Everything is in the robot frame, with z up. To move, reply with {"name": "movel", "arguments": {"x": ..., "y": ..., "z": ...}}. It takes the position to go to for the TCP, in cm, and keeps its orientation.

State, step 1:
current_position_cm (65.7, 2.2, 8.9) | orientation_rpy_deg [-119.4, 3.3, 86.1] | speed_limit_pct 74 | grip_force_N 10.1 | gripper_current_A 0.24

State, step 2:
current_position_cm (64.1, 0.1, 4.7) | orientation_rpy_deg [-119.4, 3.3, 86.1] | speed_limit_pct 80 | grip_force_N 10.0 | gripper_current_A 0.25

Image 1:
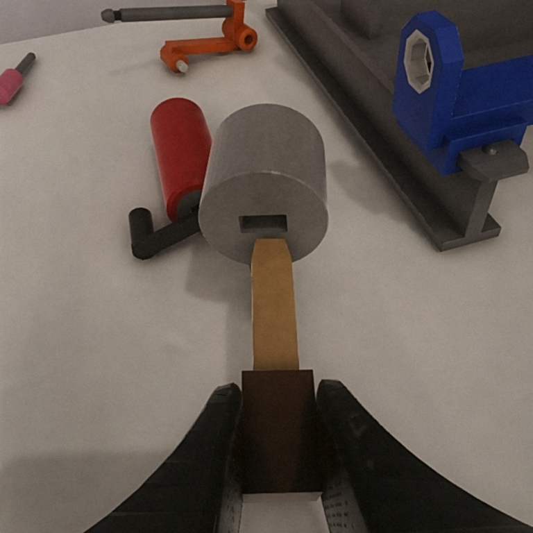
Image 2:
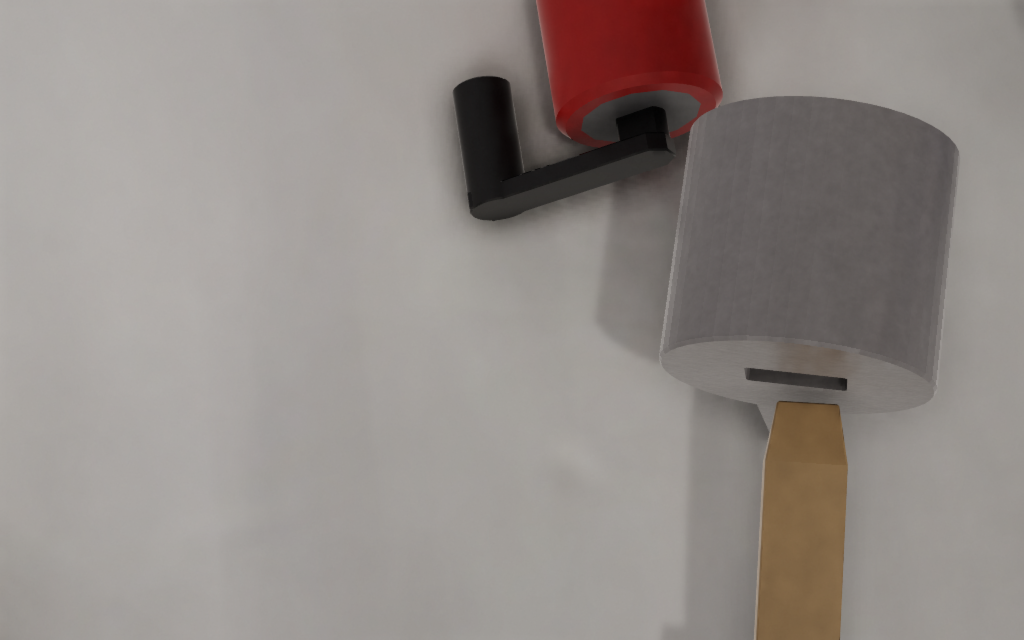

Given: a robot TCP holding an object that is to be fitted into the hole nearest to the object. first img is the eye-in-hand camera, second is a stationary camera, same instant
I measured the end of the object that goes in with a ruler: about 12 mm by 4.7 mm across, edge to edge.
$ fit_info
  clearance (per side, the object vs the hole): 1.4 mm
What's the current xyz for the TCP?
(64.1, 0.1, 4.7)

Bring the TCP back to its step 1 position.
{"name": "movel", "arguments": {"x": 65.7, "y": 2.2, "z": 8.9}}

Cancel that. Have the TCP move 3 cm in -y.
{"name": "movel", "arguments": {"x": 64.1, "y": -2.9, "z": 4.7}}
